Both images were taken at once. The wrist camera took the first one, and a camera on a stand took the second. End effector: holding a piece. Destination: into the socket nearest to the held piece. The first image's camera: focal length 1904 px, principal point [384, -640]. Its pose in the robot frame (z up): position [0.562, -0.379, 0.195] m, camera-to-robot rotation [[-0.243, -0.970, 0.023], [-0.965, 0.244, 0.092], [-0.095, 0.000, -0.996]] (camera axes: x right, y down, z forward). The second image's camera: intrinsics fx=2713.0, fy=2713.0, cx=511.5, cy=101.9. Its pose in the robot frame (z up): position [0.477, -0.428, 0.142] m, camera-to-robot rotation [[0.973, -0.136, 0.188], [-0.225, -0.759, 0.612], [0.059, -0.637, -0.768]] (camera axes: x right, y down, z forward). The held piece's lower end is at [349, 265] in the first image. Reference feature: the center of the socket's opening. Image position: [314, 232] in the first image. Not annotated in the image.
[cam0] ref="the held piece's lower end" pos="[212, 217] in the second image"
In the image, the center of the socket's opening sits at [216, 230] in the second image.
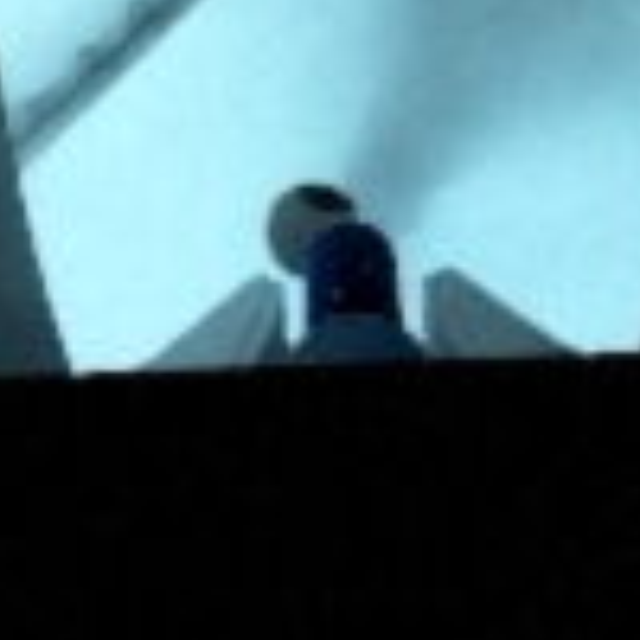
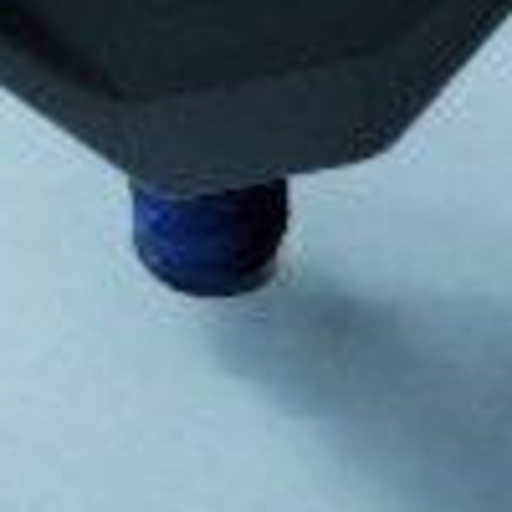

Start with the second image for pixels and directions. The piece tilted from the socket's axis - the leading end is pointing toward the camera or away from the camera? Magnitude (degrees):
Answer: Away, 7°
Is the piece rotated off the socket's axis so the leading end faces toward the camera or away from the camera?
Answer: Away
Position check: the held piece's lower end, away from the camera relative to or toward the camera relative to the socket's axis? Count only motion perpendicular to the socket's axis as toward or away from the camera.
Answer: Toward
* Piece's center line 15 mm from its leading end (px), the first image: [353, 354]
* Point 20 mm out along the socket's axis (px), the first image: [282, 343]
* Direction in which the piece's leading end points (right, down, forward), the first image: [-0.04, -0.01, 1.00]
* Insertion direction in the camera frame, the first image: [0.09, 0.00, 1.00]
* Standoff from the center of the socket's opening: 6.6 mm
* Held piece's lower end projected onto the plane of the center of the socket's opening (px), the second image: [215, 290]
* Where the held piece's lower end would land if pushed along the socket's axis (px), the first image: [358, 231]
